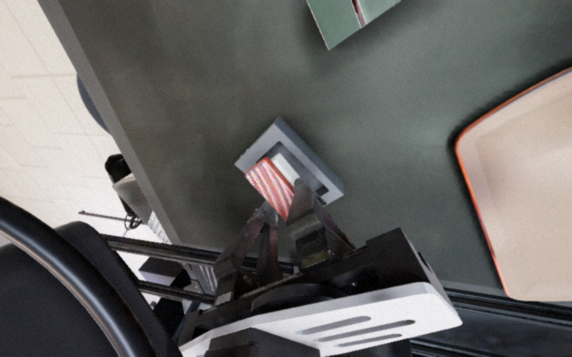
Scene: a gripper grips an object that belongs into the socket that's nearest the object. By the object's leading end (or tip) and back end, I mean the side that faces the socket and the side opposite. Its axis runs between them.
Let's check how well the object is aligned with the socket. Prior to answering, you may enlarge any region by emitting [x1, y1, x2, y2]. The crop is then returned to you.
[170, 80, 330, 240]
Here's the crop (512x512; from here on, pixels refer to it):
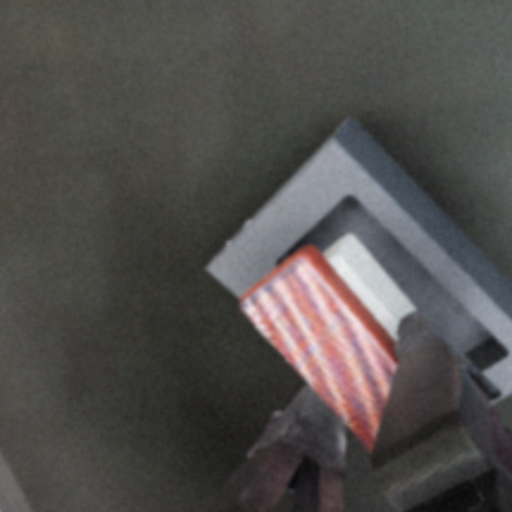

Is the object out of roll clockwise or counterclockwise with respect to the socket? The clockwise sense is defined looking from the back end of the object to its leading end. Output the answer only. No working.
Clockwise

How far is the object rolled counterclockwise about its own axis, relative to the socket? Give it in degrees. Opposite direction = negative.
-4

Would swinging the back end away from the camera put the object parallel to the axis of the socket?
Yes

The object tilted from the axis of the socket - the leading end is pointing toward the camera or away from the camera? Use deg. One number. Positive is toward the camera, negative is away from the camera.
-8

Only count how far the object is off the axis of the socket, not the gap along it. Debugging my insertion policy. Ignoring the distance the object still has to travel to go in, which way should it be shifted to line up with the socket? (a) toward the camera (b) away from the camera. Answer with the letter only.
a

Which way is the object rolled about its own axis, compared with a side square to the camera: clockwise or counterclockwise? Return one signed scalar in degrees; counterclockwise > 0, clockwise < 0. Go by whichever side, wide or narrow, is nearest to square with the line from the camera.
-34
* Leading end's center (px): (382, 345)
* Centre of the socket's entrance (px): (392, 308)
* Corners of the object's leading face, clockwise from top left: (271, 292), (351, 229), (493, 397), (410, 445)
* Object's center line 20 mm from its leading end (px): (372, 377)
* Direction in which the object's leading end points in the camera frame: [0.17, -0.42, 0.89]
